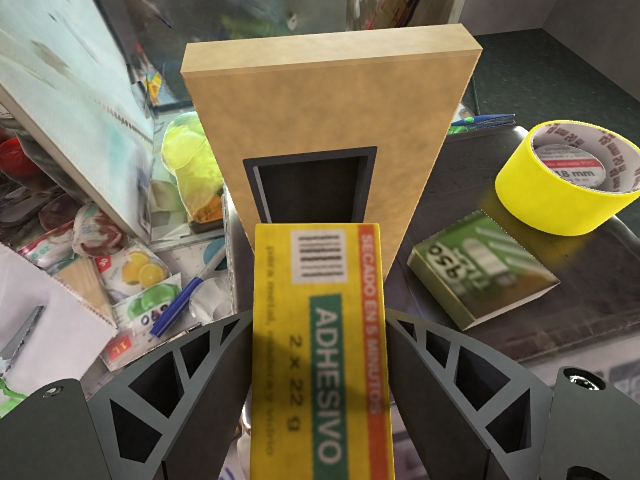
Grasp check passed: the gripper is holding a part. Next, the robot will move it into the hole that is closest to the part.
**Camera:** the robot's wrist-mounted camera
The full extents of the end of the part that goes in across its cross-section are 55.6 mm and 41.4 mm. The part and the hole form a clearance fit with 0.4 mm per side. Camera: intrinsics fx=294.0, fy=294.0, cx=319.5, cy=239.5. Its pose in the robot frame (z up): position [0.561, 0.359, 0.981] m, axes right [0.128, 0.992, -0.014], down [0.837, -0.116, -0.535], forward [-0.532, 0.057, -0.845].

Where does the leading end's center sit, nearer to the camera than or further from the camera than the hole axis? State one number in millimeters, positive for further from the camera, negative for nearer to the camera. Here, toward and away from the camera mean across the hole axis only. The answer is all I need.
2
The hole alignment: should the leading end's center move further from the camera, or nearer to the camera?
Nearer
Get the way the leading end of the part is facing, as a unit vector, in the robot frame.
[-0.93, 0.09, 0.36]
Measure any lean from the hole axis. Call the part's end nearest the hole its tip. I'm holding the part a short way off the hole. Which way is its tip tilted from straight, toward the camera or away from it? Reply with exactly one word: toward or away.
toward
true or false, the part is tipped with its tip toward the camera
true
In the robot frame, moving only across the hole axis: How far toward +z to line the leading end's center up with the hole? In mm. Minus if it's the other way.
2
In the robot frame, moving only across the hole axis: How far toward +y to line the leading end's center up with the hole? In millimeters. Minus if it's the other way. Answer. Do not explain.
1
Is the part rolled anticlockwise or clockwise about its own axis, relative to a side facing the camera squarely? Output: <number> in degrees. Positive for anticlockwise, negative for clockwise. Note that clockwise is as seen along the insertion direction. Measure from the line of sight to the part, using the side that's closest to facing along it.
-1
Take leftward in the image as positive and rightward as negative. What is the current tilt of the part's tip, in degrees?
-6°
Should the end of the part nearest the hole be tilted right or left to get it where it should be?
left
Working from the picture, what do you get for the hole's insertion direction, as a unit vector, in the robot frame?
[-1.00, 0.00, 0.00]
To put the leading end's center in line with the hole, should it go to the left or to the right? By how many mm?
Right, 1 mm
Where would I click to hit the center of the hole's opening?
(313, 209)
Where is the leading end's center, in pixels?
(316, 238)
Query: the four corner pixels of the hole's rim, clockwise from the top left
(252, 166), (368, 155), (354, 238), (274, 247)
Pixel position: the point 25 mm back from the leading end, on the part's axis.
(318, 298)
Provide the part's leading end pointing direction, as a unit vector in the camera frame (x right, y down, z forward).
[-0.04, -0.98, 0.20]
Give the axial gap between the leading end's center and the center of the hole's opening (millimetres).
14 mm
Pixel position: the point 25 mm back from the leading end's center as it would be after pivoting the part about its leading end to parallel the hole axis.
(324, 293)
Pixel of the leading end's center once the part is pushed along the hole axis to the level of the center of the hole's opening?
(312, 212)
